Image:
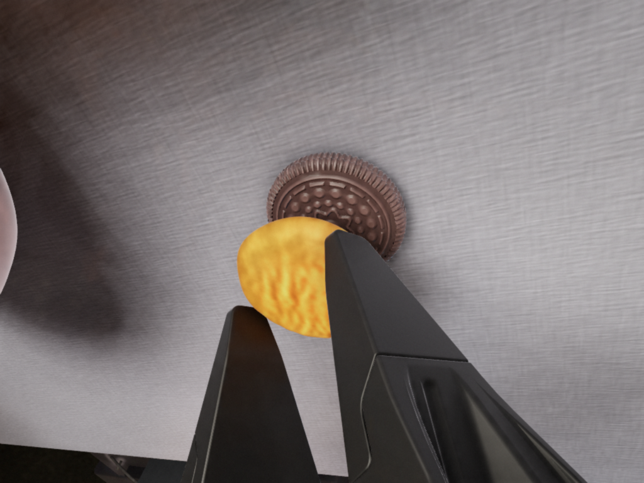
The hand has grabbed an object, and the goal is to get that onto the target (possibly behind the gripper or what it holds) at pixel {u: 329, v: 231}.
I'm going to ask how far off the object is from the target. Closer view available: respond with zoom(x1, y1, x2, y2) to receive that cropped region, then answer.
zoom(160, 130, 430, 400)
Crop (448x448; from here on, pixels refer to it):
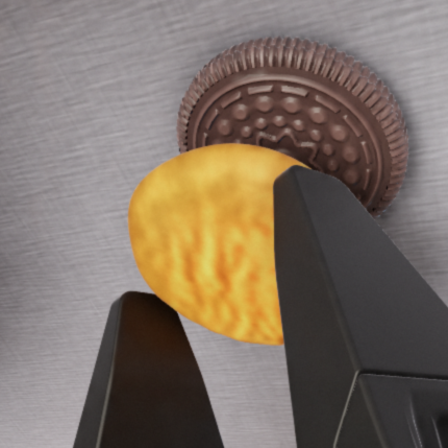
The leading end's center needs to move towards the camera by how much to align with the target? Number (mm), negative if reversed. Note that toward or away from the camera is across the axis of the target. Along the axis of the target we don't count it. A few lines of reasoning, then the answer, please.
Leading end at [255, 242], target at [281, 168]
Gap along the axis ≈ 15.1 mm
Pushed straight on, it lands at [274, 187]
Its miss has a component of 20.7 px away from the camera
Scale that way ≈ 4.04 px/mm
Offset = 20.7 / 4.04 = 5.1 mm
Answer: 5.1
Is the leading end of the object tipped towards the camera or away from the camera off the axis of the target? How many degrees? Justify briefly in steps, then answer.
Leading end at [255, 242]
10 mm back along its center line: [238, 284]
If it were straight, that would be at [239, 285]
The difference has a component of 0.3 px away from the camera
At about 3.97 px/mm, that's 0.3 / 3.97 = 0.1 mm
Its back end leans asin(0.1 / 10) = 1° that way, so its leading end points towards the camera
Answer: 1 deg towards
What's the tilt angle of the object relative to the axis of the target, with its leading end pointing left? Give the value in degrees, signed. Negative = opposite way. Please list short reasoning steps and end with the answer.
Leading end at [255, 242]
10 mm back along its center line: [238, 284]
If it were straight, that would be at [239, 285]
The difference has a component of 1.4 px left
At about 6.17 px/mm, that's 1.4 / 6.17 = 0.2 mm
Its back end leans asin(0.2 / 10) = 1° that way, so its leading end points right
Answer: -1
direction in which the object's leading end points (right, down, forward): [0.26, -0.62, 0.74]
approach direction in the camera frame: [0.23, -0.63, 0.74]
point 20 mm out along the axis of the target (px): [254, 243]
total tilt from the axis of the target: 1 deg
